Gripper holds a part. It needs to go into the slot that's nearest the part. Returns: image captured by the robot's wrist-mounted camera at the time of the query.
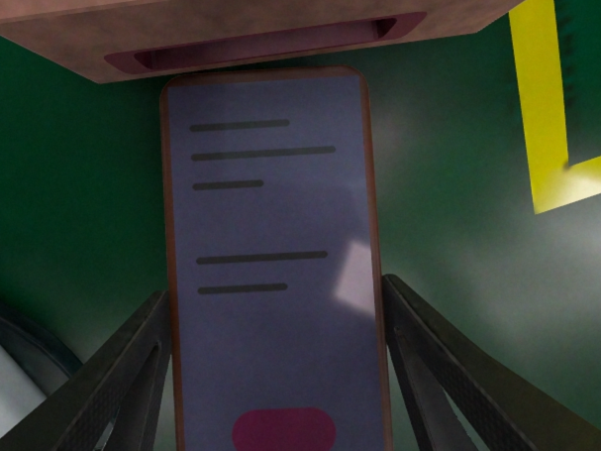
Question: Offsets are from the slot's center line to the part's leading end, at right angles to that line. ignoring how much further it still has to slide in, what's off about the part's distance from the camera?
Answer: it's too far

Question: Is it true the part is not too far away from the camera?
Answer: No

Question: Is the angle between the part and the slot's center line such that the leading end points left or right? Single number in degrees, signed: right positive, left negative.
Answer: +4

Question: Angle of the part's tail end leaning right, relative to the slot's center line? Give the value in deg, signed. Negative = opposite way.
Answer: -4

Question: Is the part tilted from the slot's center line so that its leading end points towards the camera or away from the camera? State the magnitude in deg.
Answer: 1 deg away

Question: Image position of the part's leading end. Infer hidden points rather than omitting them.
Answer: (262, 71)

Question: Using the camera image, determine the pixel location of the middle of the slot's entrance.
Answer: (265, 45)

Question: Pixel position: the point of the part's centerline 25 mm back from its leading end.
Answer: (266, 140)

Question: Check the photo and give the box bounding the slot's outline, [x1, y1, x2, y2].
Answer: [128, 16, 401, 70]

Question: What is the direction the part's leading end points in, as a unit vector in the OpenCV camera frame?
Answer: [-0.06, -1.00, 0.03]

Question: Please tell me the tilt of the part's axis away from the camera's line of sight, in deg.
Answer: 69

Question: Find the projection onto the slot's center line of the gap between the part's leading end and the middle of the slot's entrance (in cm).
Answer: 0.29

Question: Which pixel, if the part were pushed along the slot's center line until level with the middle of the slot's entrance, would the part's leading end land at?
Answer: (261, 63)
